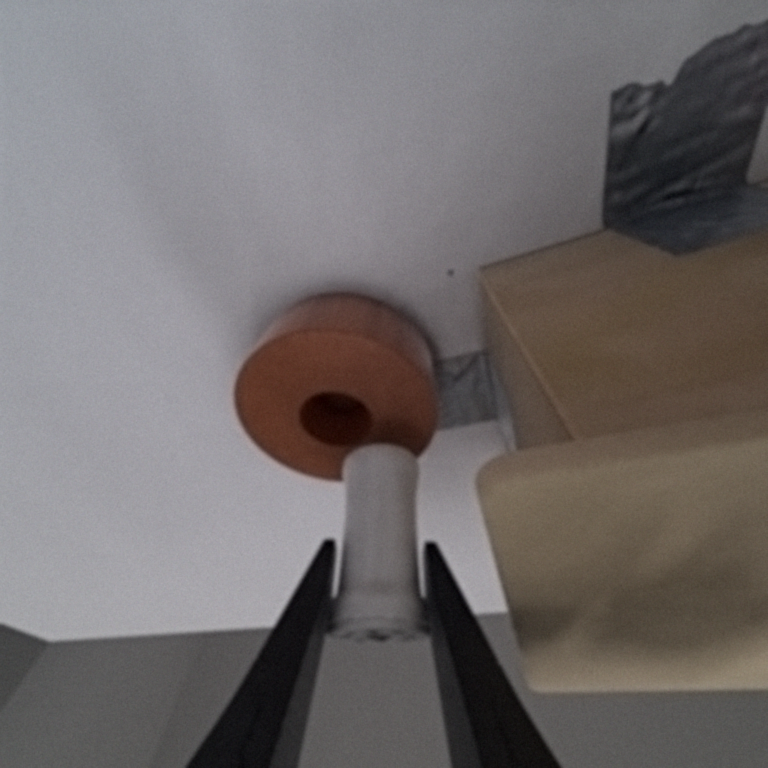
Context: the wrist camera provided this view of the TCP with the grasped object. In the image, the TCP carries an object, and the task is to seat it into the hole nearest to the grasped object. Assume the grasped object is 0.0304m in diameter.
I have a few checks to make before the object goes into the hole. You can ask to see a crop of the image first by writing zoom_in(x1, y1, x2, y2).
zoom_in(160, 270, 520, 630)
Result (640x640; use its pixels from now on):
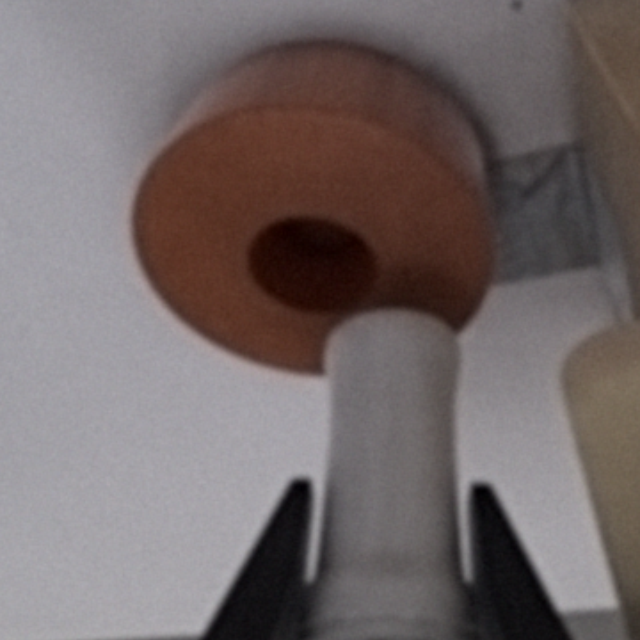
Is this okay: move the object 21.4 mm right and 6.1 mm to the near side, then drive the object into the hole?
No. That move goes the wrong way. Swing the object's rear end 3 deg left and 8 deg to the near side, pivoting on its leading end. Move the object 21.4 mm left and 6.1 mm to the near side. Then push it straight in.
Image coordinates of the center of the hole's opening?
[312, 268]
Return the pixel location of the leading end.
[394, 345]
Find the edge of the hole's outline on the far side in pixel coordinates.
[309, 313]
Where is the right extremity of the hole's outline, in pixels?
[378, 277]
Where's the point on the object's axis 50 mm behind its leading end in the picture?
[388, 611]
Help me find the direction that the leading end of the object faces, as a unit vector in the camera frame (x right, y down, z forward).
[0.01, -0.71, 0.71]
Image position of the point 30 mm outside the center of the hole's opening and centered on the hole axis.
[288, 371]
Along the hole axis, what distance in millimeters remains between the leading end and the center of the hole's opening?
14.8 mm
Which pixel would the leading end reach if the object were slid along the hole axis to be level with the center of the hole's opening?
[397, 297]
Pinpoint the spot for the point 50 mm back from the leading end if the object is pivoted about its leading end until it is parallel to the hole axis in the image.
[378, 596]
